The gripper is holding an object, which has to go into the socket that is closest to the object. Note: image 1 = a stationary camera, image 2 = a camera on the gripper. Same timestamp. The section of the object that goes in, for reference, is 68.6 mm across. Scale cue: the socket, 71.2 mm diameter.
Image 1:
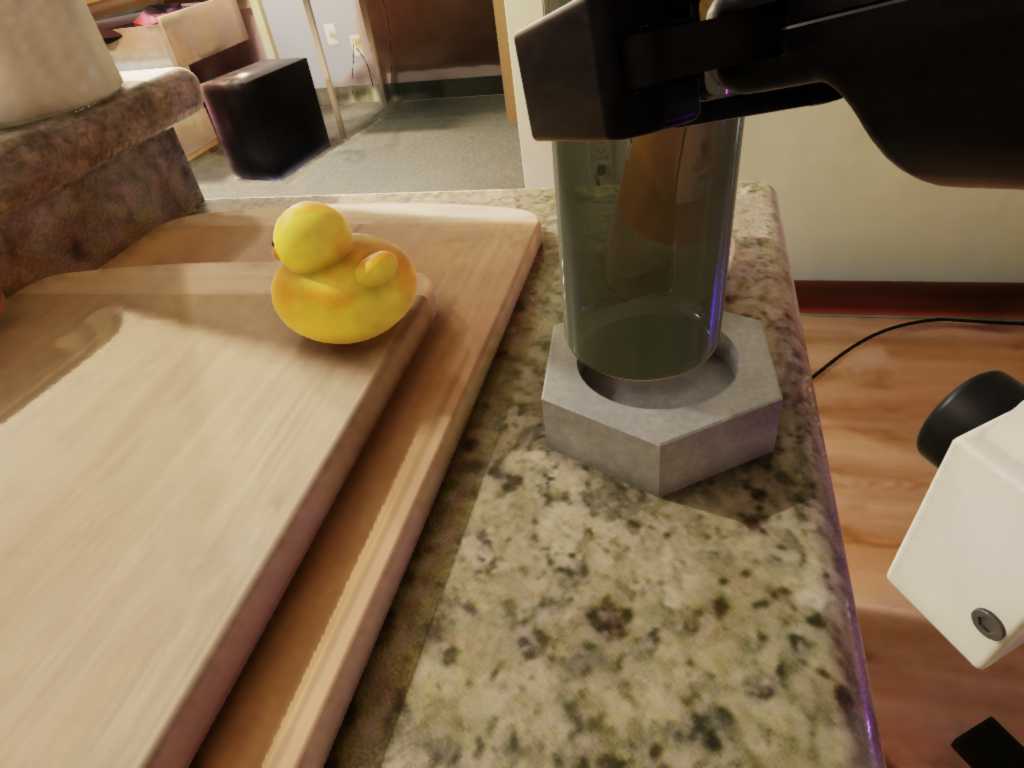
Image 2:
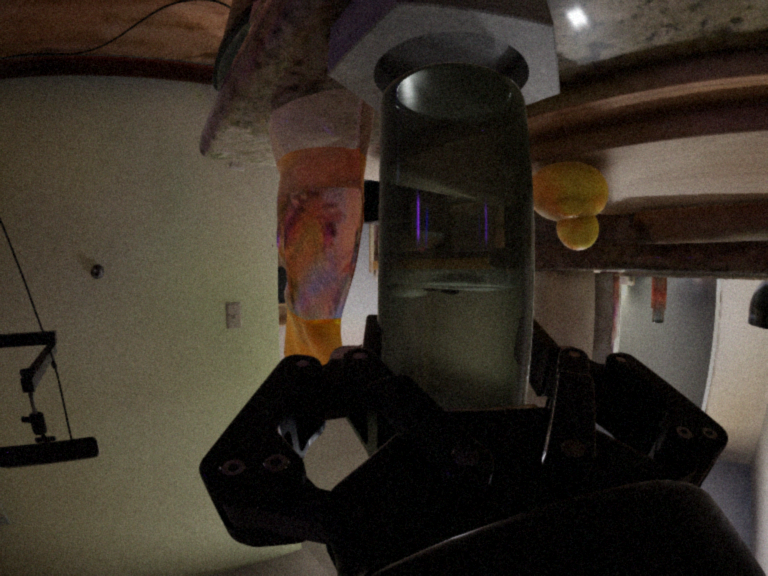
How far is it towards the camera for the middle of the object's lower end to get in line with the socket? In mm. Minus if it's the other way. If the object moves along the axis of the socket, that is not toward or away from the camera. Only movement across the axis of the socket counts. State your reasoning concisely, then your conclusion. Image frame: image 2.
Image 2: leading end at (452, 94), socket at (451, 78)
Image 1: leading end at (640, 341), socket at (656, 357)
Let g be the gap along the axis, d the offset away from image 2's camera, and s the offset to the right in image 2
s ≈ -0.3 mm
In image 2 it looks 8.4 mm out along the axis: 0.85 g + 0.52 d = 8.4
In image 1 it looks -7.0 mm across the axis (right is positive): -0.72 d - 0.69 s = -7.0
Solving: g = 3.8 mm, d = 10.0 mm
=> 10.0
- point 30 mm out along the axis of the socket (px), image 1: (657, 299)
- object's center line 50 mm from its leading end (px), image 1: (642, 240)
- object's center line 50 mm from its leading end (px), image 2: (456, 192)
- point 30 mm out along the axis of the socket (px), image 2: (455, 135)
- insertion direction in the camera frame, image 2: [0.00, -1.00, -0.05]
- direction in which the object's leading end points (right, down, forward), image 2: [0.01, -1.00, -0.04]
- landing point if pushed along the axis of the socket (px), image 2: (451, 88)
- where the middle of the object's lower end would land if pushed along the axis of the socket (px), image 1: (640, 347)

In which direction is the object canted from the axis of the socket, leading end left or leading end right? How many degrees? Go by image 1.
left, 1 degree

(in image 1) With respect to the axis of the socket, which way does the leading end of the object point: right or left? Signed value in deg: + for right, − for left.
-1

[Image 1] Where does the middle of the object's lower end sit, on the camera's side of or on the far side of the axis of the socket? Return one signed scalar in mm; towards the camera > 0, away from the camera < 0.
-7.3
